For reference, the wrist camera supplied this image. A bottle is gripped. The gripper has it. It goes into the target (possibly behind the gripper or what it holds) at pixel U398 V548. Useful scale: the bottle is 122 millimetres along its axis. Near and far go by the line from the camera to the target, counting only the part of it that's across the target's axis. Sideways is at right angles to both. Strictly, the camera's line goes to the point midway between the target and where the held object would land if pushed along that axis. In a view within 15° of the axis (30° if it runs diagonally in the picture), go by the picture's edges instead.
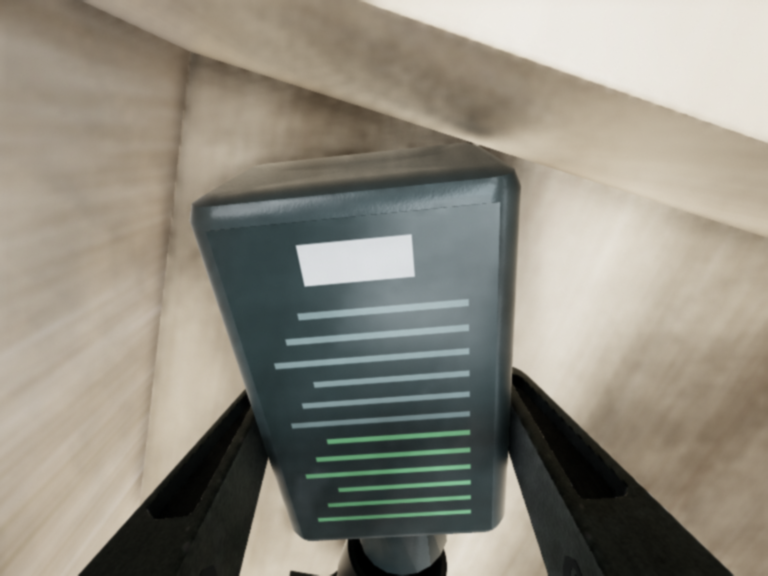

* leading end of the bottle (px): (403, 526)
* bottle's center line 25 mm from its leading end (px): (396, 477)
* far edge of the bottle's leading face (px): (416, 488)
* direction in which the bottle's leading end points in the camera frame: [0.10, 0.89, 0.45]
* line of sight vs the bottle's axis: 33°
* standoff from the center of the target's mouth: 8.6 mm
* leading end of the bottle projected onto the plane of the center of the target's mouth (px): (396, 543)
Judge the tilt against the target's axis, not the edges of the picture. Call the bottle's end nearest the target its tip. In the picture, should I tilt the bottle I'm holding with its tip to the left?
Yes
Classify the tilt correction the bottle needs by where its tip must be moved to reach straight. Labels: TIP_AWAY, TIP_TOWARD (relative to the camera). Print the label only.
TIP_TOWARD
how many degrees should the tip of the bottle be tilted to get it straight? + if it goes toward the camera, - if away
+15°
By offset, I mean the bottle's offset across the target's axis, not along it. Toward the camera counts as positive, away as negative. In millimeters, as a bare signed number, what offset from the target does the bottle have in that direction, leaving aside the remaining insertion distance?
-1.3
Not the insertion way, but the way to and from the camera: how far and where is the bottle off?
1.3 mm too far from the camera
